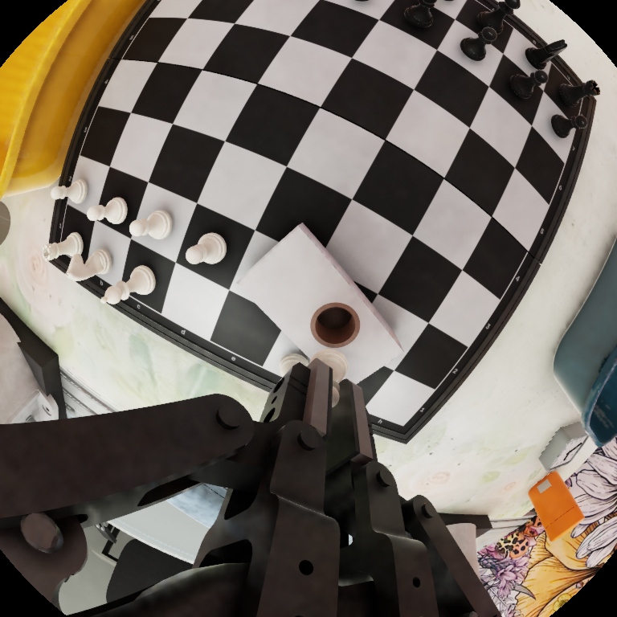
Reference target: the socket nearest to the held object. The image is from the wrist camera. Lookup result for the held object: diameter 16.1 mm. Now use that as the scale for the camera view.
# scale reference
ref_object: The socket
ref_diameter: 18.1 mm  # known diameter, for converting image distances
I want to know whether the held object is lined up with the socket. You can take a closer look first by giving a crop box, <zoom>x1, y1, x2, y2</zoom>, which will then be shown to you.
<zoom>260, 280, 390, 410</zoom>
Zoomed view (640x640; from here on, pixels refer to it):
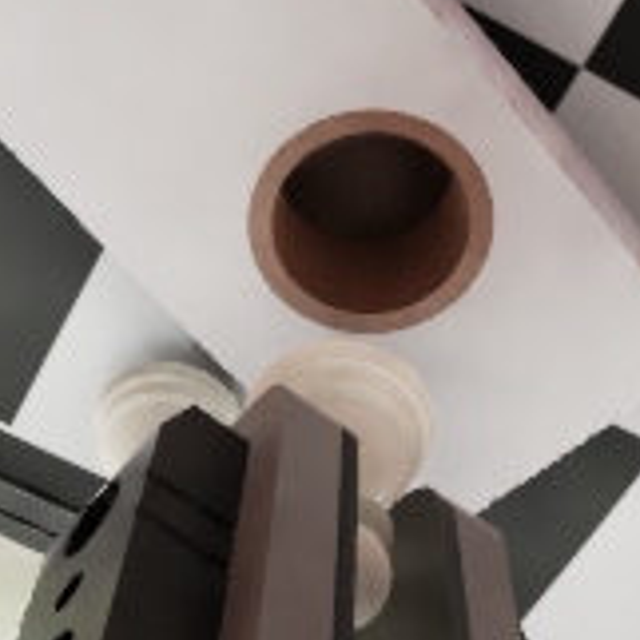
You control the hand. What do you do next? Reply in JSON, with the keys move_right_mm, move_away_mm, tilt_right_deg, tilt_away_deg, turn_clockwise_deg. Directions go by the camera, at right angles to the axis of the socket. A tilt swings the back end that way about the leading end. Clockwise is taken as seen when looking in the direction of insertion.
{"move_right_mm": 3.8, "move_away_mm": -11.5, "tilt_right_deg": 1, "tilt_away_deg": 0, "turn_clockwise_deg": 0}
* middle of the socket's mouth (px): [371, 226]
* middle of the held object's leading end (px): [338, 417]
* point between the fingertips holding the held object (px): [304, 587]
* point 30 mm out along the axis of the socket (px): [386, 402]
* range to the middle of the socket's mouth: 12.1 cm
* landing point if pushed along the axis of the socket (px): [336, 339]
